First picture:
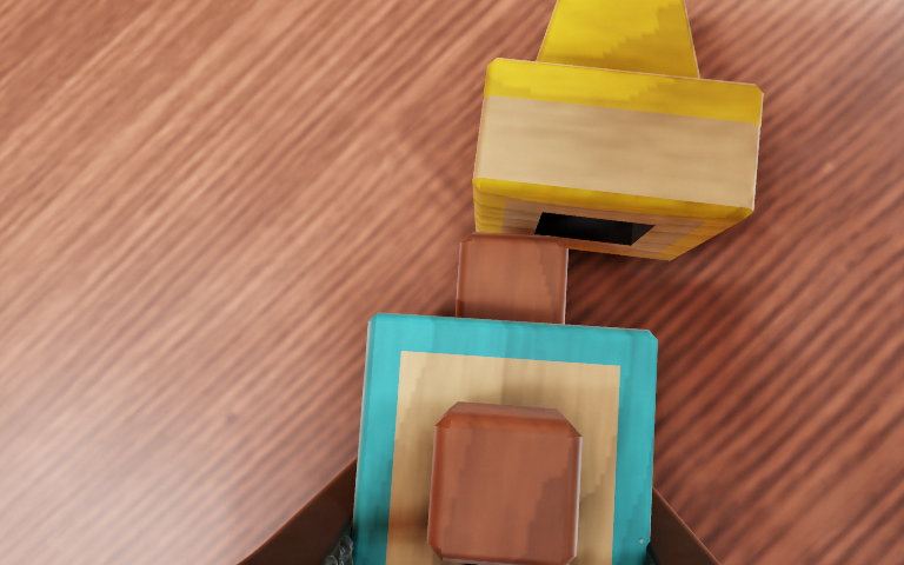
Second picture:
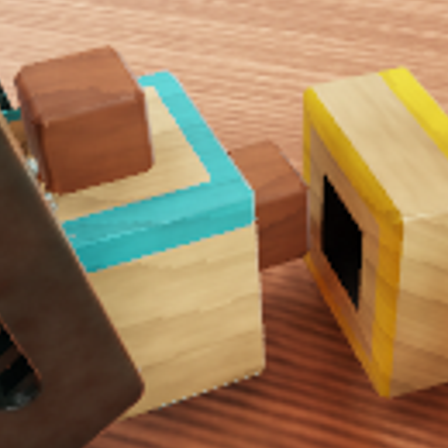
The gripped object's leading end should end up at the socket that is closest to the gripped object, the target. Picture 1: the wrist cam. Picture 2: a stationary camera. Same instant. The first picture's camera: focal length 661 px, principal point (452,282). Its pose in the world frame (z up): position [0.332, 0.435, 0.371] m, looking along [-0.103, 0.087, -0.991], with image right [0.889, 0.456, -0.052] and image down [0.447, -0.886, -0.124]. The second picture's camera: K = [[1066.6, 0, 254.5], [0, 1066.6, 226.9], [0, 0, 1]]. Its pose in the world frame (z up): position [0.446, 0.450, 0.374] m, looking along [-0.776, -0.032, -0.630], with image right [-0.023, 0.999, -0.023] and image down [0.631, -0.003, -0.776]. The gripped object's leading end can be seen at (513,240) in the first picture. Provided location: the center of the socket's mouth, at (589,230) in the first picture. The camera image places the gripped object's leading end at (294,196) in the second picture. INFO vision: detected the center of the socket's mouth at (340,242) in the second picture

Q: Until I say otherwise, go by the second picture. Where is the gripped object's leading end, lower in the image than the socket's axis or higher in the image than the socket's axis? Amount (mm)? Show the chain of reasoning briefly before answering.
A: Leading end at (294,196), socket at (340,242)
Gap along the axis ≈ 2.9 mm
Pushed straight in, it lands at (314,191)
Its miss has a component of 54.9 px toward the top of the picture
Scale that way ≈ 7.3 px/mm
Offset = 54.9 / 7.3 = 7.5 mm
Final answer: Higher, 7.5 mm

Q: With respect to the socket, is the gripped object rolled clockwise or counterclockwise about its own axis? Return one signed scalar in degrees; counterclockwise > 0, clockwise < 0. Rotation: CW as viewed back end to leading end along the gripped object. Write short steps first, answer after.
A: Across its leading end, its midline runs from (293,156) to (296,233)
Matched to the socket, that would run from (293,157) to (295,233)
So it's rolled about 1° counterclockwise
Final answer: 1

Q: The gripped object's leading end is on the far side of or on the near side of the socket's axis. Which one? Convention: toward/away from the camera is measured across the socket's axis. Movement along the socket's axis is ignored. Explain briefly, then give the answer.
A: The second picture: leading end at (294,196), socket at (340,242)
The first picture: leading end at (513,240), socket at (589,230)
Let g be the gap along the axis, d the offset away from the second picture's camera, and s the offset downward in the second picture
s ≈ -7.5 mm
In the second picture it looks 4.7 mm out along the axis: 0.95 g + 0.3 d + 0.01 s = 4.7
In the first picture it looks -9.8 mm across the axis (right is positive): -0.84 d + 0.55 s = -9.8
Solving: g = 2.9 mm, d = 6.8 mm
Final answer: Far side

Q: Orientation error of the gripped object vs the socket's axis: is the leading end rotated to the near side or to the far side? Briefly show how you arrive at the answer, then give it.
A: If it were straight, the gripped object would be seen about 74° from end-on
It's seen about 73° from end-on
Its back end leans 74 - 73 = 1° to the near side, so its leading end points to the far side
Final answer: Far side

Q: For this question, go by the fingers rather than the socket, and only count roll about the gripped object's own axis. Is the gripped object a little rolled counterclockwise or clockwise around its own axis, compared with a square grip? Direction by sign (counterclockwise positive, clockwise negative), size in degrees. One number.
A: -1

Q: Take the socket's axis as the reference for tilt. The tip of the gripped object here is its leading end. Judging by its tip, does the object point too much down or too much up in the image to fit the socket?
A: up

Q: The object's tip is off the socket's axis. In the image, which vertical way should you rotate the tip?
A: Down
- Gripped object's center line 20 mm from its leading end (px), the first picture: (504,392)
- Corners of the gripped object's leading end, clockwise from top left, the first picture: (460,229), (570,235), (559,250), (464,245)
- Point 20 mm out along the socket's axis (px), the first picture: (573,379)
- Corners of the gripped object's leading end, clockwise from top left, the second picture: (273,131), (313,183), (315,261), (277,207)
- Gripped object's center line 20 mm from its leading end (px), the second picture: (158,236)
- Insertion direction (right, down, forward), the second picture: [0.95, -0.21, 0.23]
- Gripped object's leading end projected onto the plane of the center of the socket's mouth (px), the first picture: (515,219)

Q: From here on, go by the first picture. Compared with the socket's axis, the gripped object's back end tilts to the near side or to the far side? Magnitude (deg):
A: Far side, 2 degrees

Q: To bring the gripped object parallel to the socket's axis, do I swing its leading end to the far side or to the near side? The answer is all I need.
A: Far side
